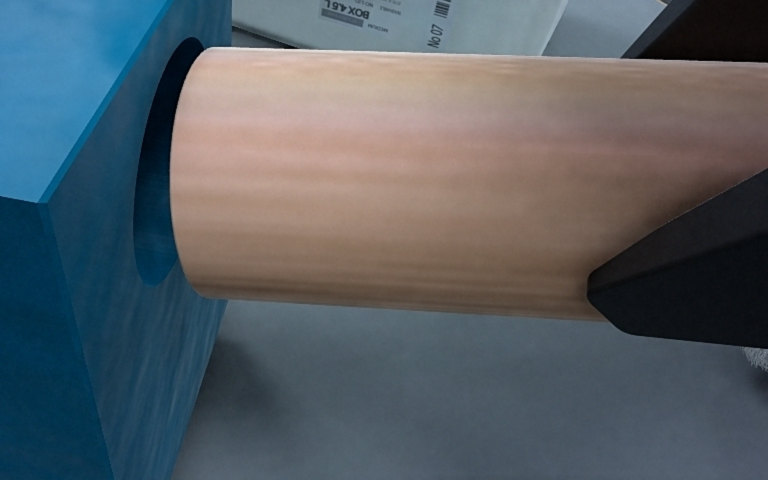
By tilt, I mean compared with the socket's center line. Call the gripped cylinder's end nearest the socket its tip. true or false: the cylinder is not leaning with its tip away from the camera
false
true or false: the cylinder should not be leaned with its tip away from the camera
true
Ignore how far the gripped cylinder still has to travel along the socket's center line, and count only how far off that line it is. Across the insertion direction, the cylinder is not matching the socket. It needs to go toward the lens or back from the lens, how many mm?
Back from the lens, 4 mm.
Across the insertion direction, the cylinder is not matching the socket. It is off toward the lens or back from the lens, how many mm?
Toward the lens, 4 mm.
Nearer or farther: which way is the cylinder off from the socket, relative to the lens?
Nearer
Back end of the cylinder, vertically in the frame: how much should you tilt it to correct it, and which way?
8°, down
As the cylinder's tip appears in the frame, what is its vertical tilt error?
Tip tilted down
